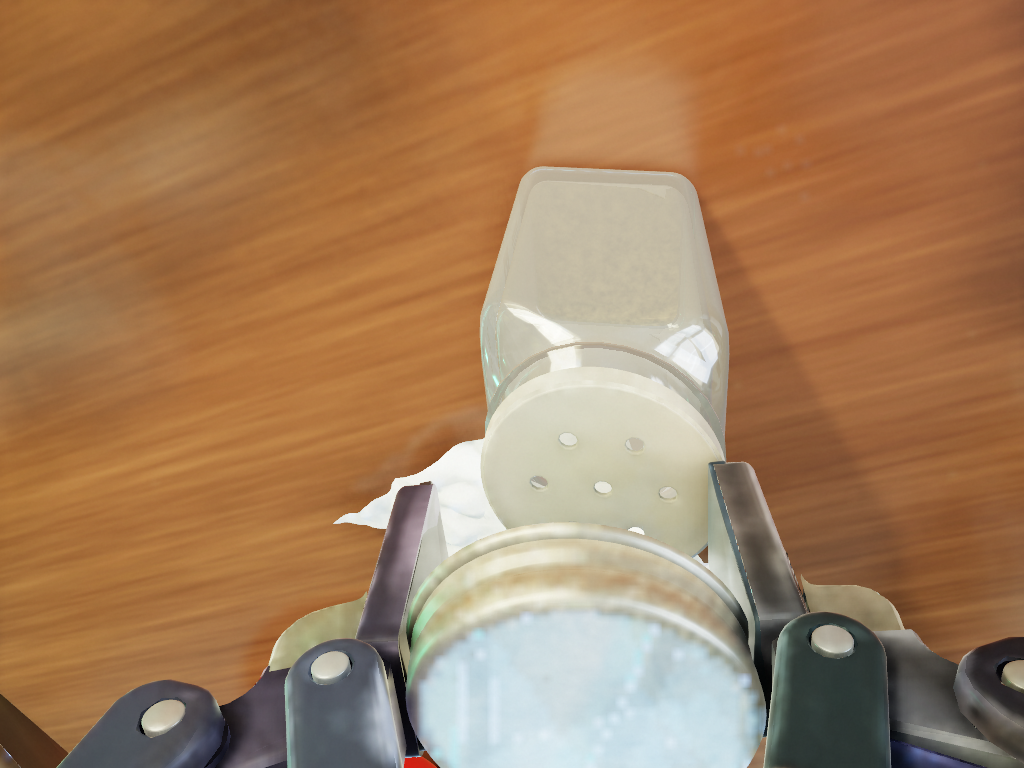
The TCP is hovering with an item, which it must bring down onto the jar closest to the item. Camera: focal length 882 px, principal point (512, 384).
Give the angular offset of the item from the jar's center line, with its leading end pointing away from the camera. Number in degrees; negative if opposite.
-1

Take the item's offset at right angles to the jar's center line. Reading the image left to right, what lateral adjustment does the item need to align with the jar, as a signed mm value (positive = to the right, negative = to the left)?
+2.1 mm

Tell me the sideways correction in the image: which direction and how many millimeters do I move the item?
Right, 2.1 mm

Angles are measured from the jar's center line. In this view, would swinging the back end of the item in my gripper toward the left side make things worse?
No

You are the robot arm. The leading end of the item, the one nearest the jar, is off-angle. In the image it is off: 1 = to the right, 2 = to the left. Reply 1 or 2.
2
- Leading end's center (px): (579, 649)
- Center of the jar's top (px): (604, 488)
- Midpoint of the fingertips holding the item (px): (575, 513)
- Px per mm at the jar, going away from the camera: 4.6
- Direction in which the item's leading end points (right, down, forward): [0.03, -0.56, 0.83]
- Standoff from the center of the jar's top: 0.0339 m
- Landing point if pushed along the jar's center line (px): (591, 486)
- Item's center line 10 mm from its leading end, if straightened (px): (574, 713)
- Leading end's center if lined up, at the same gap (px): (594, 652)
